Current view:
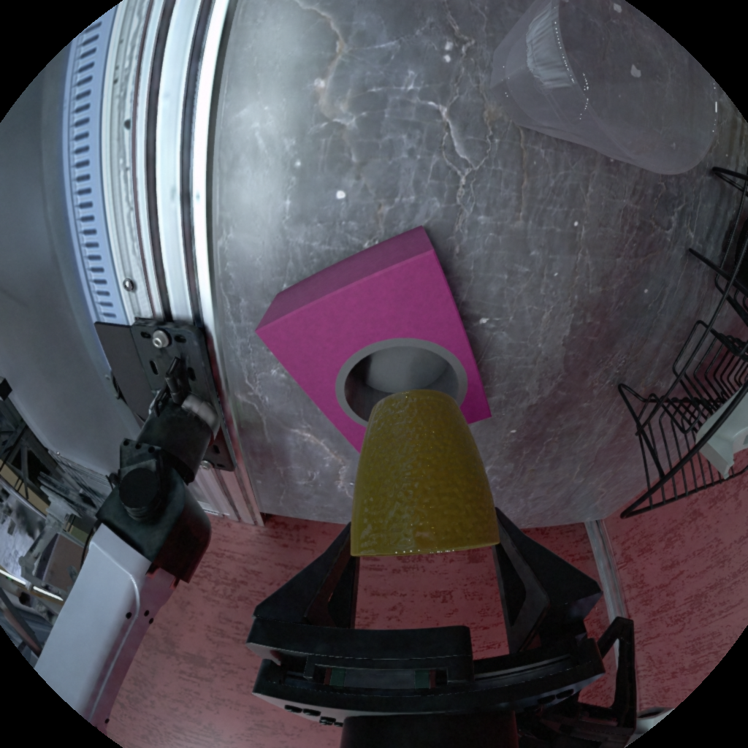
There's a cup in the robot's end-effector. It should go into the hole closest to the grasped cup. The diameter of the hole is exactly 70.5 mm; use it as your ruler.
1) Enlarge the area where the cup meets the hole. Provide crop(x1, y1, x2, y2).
crop(250, 290, 570, 610)
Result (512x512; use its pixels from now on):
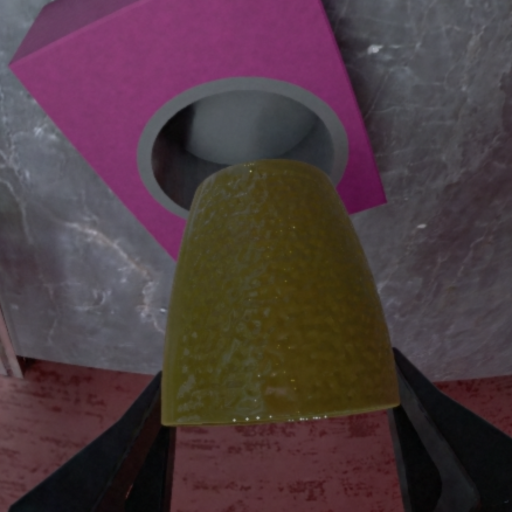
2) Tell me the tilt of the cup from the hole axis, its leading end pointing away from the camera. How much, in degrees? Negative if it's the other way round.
-15
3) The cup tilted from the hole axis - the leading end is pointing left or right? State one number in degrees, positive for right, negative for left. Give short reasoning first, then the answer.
Leading end at x=263, y=193
50 mm back along its center line: x=275, y=330
If it were straight, that would be at x=273, y=316
The difference has a component of 1.5 px right
At about 3.24 px/mm, that's 1.5 / 3.24 = 0.5 mm
Its rear end leans asin(0.5 / 50) = 1° that way, so its leading end points left
Answer: -1
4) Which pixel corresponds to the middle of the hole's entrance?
x=243, y=164
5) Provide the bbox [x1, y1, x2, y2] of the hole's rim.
[151, 90, 334, 222]
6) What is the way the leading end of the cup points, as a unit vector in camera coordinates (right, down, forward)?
[-0.02, -0.82, 0.57]
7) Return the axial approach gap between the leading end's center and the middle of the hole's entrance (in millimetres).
14.9 mm
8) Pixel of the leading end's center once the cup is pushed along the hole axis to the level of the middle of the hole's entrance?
x=260, y=164
